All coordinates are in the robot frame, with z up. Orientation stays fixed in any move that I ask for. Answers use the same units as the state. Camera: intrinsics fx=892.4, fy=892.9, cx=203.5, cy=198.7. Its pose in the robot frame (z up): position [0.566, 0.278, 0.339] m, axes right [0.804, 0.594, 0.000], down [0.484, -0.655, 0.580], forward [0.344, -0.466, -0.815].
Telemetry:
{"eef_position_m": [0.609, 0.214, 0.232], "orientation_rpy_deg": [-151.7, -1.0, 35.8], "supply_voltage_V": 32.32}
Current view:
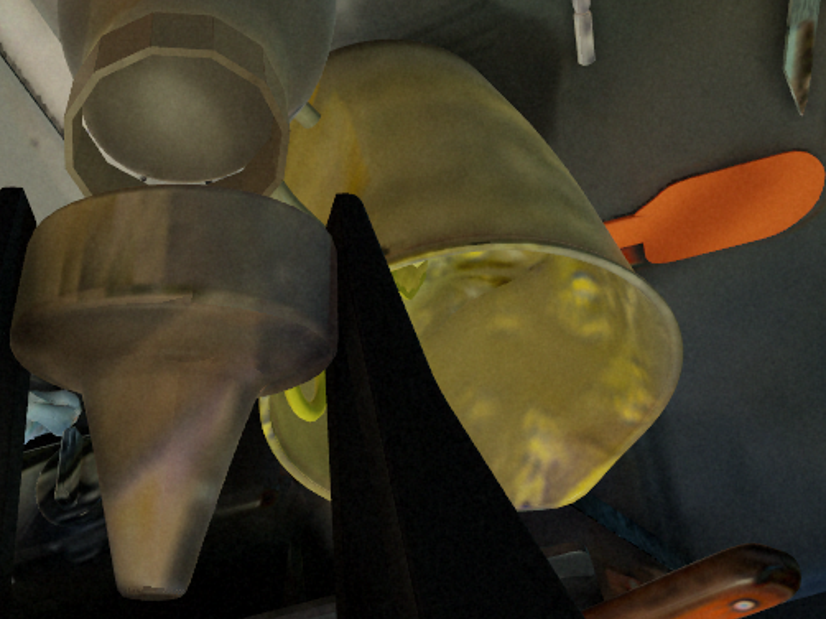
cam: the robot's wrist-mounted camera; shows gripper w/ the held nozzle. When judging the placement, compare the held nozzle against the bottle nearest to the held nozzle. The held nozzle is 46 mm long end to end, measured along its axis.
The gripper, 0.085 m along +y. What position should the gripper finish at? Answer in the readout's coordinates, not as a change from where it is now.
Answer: [0.609, 0.299, 0.232]
